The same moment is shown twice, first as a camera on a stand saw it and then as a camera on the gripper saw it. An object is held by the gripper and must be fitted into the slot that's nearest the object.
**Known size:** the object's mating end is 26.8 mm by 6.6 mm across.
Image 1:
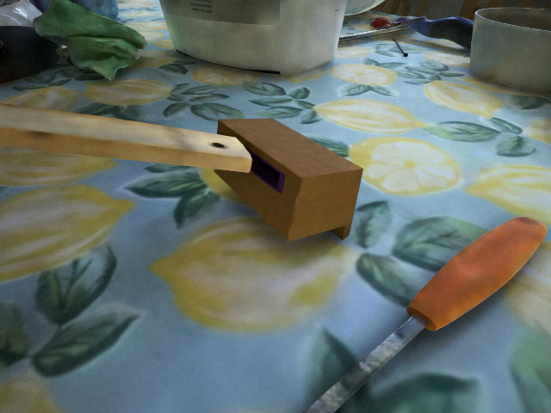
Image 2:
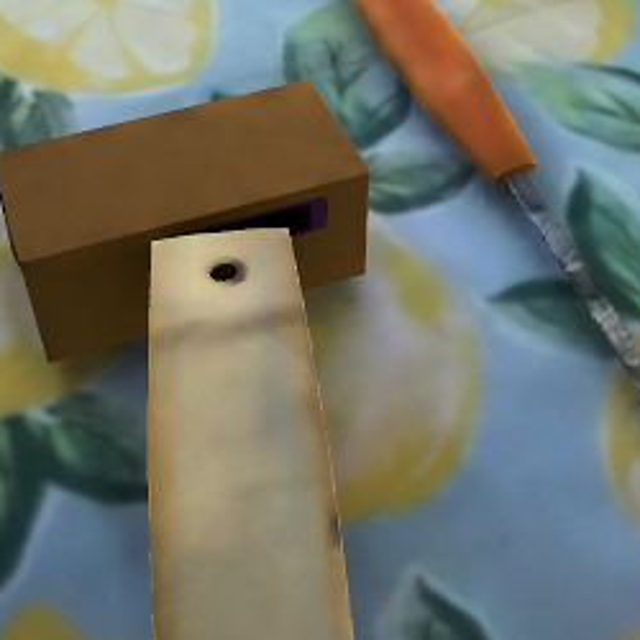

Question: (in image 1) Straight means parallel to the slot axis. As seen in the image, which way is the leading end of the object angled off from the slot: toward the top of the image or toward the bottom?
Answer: bottom
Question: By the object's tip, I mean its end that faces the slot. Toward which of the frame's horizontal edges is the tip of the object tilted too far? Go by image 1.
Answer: Toward the bottom edge
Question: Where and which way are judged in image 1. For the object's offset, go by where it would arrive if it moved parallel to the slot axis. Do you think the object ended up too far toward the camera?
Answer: No
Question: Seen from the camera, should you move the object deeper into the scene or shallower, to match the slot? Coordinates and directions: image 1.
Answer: Shallower
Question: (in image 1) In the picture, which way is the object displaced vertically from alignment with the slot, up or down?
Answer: Up
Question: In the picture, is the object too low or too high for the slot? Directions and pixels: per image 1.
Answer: It's too high in the picture.
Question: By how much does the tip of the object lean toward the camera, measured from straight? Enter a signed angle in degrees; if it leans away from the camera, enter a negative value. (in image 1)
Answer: 9°
